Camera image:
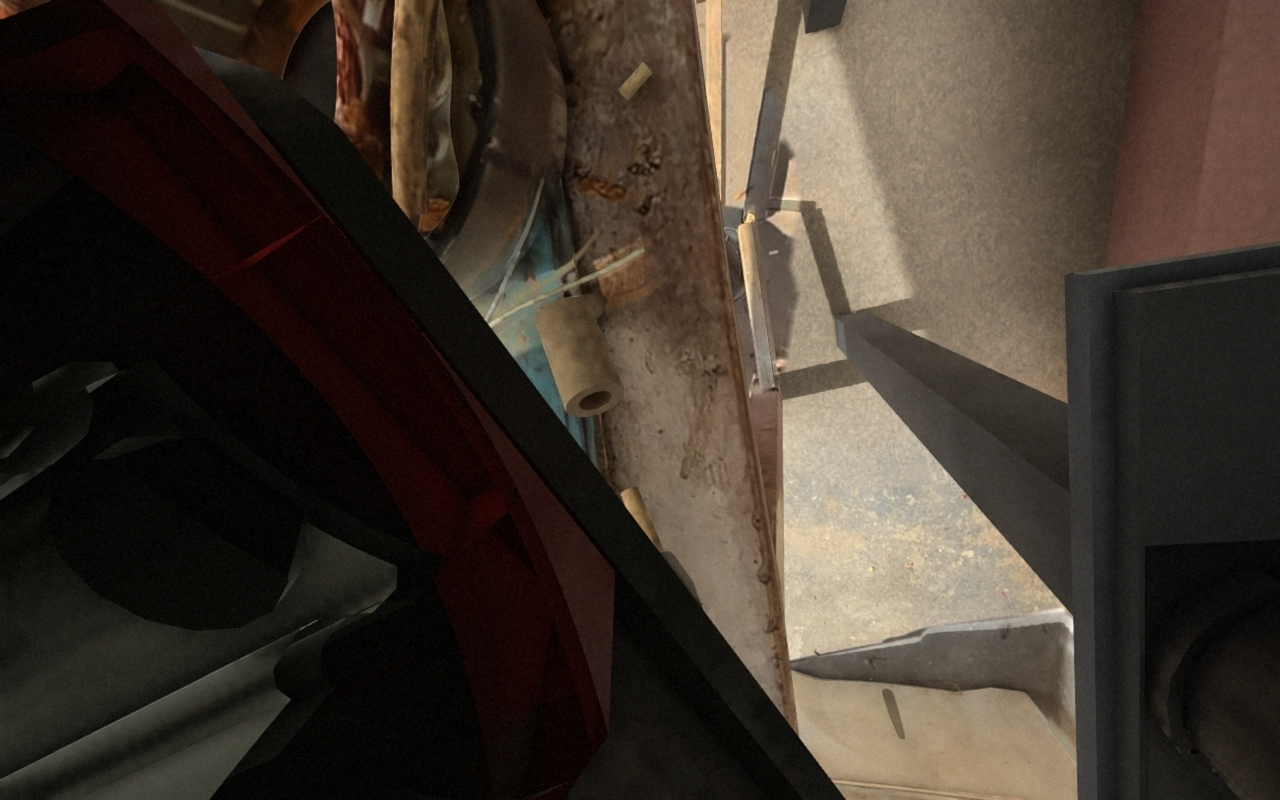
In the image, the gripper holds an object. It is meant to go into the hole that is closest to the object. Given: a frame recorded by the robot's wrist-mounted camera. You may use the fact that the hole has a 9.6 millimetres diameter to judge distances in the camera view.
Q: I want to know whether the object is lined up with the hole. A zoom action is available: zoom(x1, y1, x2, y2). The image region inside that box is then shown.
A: zoom(530, 320, 760, 550)
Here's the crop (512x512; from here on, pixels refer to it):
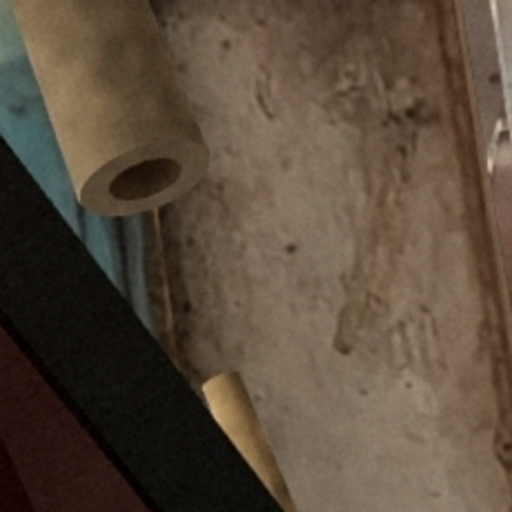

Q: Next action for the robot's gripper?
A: It's lined up and straight, so slide it straight in.
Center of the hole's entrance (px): [145, 179]
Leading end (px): [221, 380]
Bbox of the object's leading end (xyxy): [202, 370, 239, 390]
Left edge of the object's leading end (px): [202, 388]
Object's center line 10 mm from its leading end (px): [254, 461]
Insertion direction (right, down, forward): [-0.35, -0.83, 0.43]
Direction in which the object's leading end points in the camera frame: [-0.37, -0.82, 0.43]
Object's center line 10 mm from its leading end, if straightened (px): [252, 462]
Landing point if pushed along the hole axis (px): [145, 179]
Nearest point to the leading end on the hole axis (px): [221, 380]
